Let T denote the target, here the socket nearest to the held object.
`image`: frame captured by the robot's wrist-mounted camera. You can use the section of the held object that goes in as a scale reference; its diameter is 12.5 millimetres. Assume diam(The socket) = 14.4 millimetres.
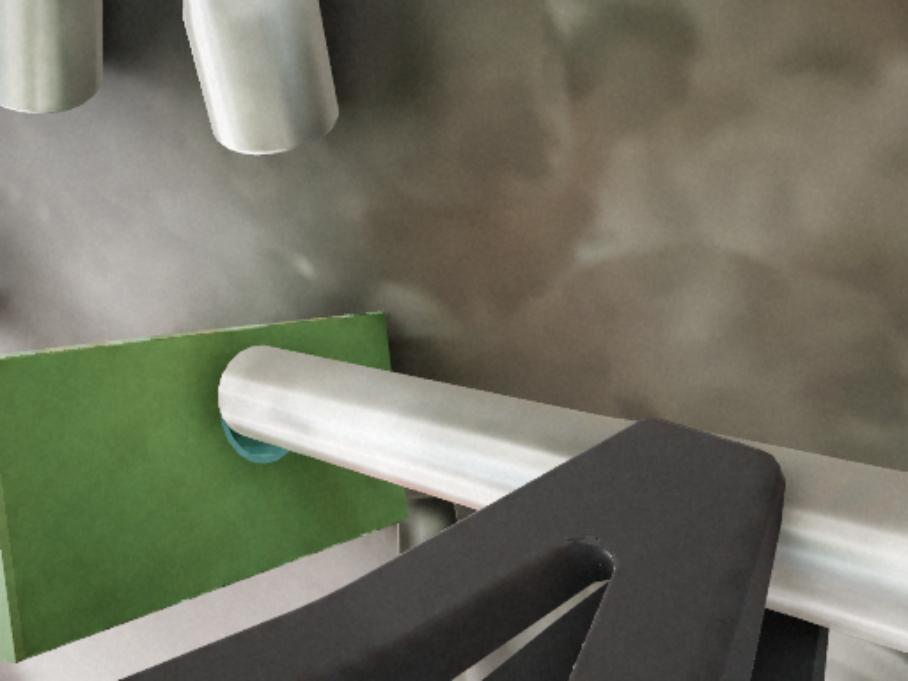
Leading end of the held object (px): (251, 389)
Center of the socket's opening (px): (264, 406)
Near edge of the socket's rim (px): (224, 408)
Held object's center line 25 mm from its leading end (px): (369, 420)
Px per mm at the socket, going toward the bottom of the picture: 7.0
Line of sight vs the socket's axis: 42°
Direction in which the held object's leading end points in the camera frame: [-0.70, -0.12, 0.70]
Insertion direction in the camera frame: [-0.79, 0.06, 0.61]
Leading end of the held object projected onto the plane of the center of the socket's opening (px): (233, 390)
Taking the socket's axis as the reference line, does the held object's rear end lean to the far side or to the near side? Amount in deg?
7° to the near side
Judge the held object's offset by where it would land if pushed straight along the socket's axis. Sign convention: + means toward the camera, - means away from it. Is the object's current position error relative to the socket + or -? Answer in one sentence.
The error is +.
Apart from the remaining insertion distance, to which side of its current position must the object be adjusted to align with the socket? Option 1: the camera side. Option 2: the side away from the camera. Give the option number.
2
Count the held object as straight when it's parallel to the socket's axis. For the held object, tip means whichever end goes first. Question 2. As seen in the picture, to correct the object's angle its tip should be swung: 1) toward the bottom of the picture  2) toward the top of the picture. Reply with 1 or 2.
1
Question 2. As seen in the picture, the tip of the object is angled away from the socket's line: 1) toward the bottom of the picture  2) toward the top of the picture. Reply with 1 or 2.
2
